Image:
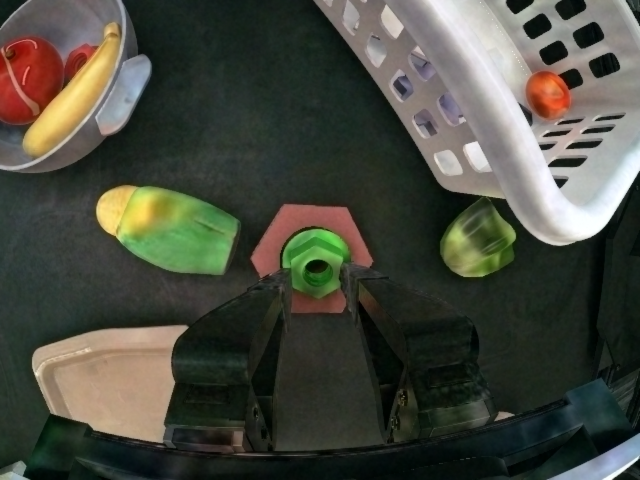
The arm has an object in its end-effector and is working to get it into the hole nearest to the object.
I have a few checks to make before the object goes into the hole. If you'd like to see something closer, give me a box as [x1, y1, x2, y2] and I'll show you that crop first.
[250, 180, 390, 320]
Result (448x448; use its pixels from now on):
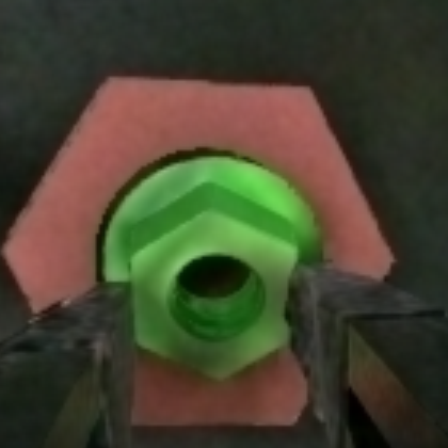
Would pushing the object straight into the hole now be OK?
Not yet. Tilt the object's rear end 7° right and 16° up in the image, pivoting on its leading end. Then slide it straight in.
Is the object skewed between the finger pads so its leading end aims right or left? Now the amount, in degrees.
0°
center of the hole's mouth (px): (204,257)
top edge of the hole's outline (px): (204,148)
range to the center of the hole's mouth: 16.3 cm
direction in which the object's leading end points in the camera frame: [-0.04, -0.33, 0.94]
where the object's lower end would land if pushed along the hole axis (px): (207,256)
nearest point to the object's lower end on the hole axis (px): (209,261)
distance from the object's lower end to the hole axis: 1 mm
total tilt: 18°
